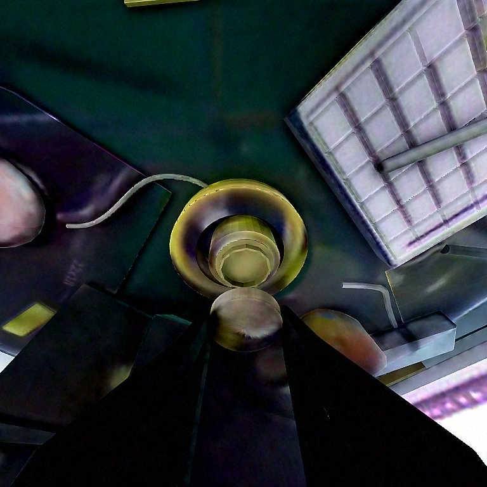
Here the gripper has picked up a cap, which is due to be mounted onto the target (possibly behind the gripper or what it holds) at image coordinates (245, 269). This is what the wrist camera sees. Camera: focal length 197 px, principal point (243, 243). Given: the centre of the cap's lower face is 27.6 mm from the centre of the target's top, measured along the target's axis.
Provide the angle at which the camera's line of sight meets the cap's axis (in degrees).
46 degrees
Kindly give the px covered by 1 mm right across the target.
1.5
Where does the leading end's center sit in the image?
(245, 315)
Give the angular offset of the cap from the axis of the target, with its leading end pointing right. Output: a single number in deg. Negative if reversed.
3
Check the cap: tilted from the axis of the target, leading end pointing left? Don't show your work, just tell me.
no
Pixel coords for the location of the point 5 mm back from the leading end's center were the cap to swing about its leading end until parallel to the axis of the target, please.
(245, 322)
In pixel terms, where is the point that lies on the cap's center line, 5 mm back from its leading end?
(245, 322)
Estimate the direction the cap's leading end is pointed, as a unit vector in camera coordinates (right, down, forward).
[0.00, -0.44, 0.90]
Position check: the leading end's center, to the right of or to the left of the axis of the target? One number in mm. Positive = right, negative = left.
-2.2
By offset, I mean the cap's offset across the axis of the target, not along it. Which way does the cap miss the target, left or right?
left
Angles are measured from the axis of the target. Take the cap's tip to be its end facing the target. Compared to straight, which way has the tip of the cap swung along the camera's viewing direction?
Away from the camera
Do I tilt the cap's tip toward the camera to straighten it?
Yes.
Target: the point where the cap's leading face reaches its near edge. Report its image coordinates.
(243, 287)
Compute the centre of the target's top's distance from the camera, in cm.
13.2 cm
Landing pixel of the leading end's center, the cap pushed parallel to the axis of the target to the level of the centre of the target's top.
(242, 282)
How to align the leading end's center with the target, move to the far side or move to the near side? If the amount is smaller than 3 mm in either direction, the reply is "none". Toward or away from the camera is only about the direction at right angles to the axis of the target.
near side
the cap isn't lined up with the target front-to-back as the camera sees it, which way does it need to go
forward, toward the camera
